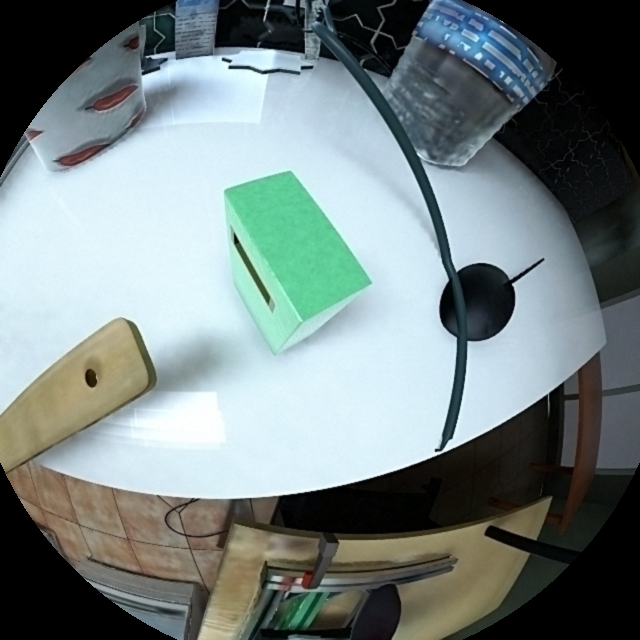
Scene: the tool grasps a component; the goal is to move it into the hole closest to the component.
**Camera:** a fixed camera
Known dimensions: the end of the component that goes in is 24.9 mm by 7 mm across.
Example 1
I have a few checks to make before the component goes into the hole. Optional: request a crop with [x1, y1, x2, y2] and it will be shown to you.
[10, 120, 360, 470]
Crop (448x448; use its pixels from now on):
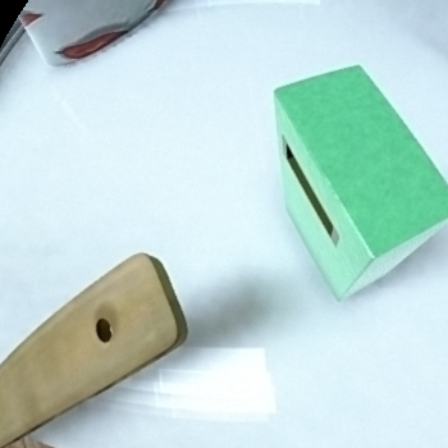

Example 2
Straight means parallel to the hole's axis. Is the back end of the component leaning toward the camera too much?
No

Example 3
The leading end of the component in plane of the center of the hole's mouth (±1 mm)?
no
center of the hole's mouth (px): [307, 189]
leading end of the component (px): [169, 291]

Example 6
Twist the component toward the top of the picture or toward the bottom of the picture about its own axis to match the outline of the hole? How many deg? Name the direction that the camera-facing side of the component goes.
up, 4°
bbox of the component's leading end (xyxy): [150, 251, 192, 331]
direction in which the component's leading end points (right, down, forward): [0.82, -0.46, 0.33]
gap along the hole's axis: 43.3 mm
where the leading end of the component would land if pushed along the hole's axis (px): [318, 209]
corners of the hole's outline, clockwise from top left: [286, 142], [333, 226], [330, 237], [287, 159]

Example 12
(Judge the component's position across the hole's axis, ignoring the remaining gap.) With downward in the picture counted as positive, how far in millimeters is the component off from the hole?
+6.0 mm

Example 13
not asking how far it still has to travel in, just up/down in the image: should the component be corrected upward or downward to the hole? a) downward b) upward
b
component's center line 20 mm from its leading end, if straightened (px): [113, 327]
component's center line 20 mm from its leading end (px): [114, 325]
